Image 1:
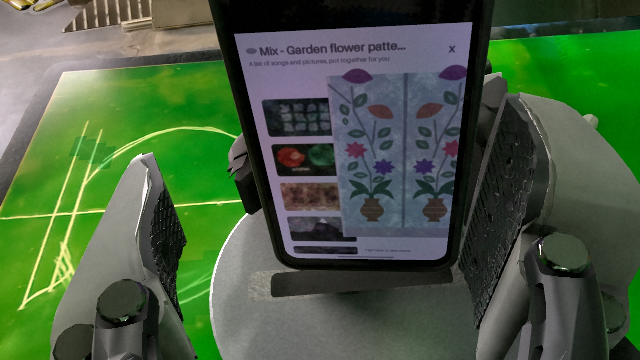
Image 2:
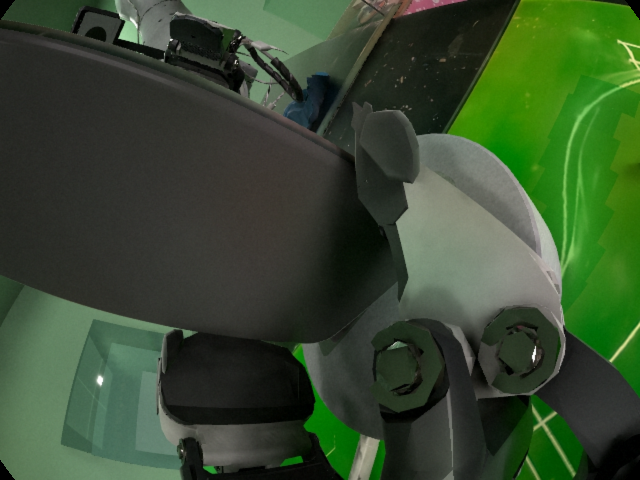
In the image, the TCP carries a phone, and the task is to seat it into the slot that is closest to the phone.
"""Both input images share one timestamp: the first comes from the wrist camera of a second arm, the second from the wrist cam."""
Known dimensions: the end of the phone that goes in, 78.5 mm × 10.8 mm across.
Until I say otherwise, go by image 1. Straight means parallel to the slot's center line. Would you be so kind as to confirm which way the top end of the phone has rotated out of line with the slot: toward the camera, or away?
Away
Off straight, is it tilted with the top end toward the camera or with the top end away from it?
Top away
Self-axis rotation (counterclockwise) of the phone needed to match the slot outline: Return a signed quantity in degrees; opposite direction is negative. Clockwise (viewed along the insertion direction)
9
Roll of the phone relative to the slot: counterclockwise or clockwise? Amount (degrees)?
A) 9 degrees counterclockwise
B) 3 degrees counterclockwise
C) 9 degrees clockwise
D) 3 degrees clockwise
C
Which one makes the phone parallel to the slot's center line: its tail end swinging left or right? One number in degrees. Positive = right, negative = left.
3
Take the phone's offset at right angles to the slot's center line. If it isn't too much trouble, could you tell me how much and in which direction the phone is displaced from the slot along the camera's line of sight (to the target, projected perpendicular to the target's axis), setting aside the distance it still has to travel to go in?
6.2 mm away from the camera
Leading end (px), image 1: [365, 263]
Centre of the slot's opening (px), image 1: [360, 278]
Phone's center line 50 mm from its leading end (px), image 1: [360, 182]
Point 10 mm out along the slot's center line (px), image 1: [361, 265]
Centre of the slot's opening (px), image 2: [376, 276]
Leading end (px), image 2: [375, 289]
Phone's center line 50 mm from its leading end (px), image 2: [262, 262]
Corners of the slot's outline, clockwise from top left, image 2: [424, 190], [442, 203], [333, 345], [326, 326]
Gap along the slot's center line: 1.9 mm
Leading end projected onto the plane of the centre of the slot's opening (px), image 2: [379, 290]
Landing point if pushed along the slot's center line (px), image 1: [365, 265]
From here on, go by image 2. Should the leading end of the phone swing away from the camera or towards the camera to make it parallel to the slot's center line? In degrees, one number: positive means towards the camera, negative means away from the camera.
6
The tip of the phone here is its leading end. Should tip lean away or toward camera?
toward
